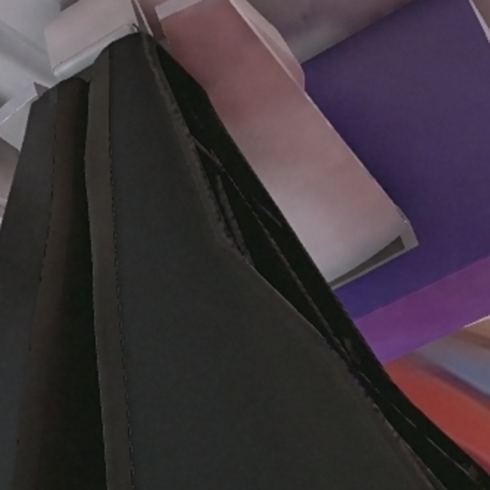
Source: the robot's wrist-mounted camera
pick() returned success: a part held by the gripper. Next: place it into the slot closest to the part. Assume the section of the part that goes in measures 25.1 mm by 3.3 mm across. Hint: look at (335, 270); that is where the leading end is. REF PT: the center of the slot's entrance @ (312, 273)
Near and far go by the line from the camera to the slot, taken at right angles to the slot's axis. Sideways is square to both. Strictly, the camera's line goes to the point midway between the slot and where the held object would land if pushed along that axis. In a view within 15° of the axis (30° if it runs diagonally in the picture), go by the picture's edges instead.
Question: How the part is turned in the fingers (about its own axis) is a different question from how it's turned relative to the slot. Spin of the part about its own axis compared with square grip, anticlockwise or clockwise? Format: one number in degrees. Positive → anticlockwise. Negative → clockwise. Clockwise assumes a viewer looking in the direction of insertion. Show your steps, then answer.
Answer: Across its leading end, its midline runs from (280, 300) to (391, 239)
Square in the fingers, that would run from (280, 298) to (392, 241)
So it's rolled about 2° anticlockwise
Answer: 2
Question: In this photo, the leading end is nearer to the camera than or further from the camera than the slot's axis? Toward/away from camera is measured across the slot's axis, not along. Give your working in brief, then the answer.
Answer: Leading end at (335, 270), slot at (312, 273)
Gap along the axis ≈ 0.5 mm
Pushed straight in, it lands at (336, 270)
Its miss has a component of 19.9 px nearer to the camera
Scale that way ≈ 6.15 px/mm
Offset = 19.9 / 6.15 = 3.2 mm
Answer: Nearer
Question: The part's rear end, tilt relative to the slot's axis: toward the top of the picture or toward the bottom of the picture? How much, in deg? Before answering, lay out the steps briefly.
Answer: Leading end at (335, 270)
50 mm back along its center line: (161, 109)
If it were straight, that would be at (136, 158)
The difference has a component of 55.9 px toward the top of the picture
At about 9.99 px/mm, that's 55.9 / 9.99 = 5.6 mm
Its rear end leans asin(5.6 / 50) = 6° that way, so its leading end points toward the bottom of the picture
Answer: Up, 6 degrees
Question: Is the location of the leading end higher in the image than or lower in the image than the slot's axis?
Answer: Higher
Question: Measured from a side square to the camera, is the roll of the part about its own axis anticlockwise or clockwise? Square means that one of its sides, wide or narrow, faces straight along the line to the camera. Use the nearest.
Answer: Clockwise
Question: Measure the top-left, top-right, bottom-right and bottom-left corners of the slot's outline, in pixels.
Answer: (225, 294), (390, 211), (406, 250), (237, 333)
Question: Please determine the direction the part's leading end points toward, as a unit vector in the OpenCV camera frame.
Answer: [0.37, 0.39, 0.84]
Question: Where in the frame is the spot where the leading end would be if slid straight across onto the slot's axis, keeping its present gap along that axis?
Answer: (311, 272)
